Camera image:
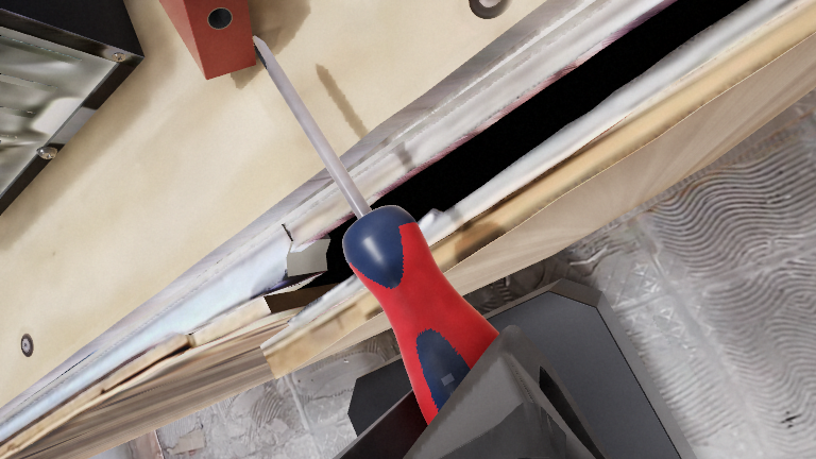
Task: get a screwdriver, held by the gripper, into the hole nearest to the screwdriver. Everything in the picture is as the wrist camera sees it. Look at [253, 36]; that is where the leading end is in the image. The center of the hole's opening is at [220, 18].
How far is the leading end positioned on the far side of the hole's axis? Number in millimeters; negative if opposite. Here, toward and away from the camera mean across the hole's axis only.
-3.8

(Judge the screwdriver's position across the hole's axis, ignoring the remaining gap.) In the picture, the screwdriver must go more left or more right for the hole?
More left

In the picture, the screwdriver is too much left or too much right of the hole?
Too much right

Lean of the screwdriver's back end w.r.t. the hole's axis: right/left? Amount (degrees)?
1° left

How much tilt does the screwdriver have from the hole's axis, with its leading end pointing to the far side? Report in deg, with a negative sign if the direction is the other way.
0

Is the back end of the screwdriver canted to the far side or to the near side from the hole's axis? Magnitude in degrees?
0°

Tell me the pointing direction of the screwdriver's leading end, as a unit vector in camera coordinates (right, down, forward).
[-0.53, -0.81, 0.25]

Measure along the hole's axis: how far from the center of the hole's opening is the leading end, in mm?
16.6 mm

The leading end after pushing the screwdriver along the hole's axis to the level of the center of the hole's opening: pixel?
[230, 1]
